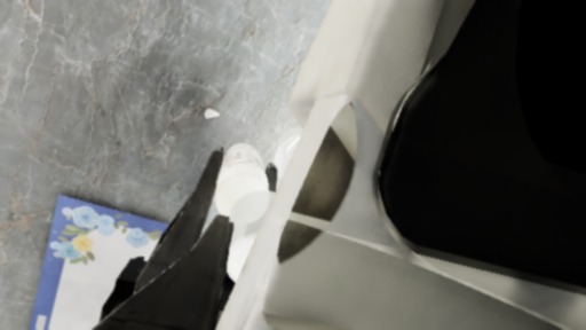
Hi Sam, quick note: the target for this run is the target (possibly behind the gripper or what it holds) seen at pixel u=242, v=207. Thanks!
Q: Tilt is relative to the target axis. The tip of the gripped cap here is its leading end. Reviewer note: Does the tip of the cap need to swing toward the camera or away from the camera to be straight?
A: The tip needs to swing 4° away from the camera.
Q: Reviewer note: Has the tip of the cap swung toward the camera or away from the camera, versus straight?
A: The tip has swung 4° toward the camera.
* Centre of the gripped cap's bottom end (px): [261, 217]
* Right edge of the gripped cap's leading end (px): [292, 217]
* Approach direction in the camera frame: [-0.09, -0.36, 0.93]
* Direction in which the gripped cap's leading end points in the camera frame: [-0.09, -0.42, 0.90]
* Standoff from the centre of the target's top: 5.8 mm
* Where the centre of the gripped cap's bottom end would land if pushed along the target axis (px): [261, 210]
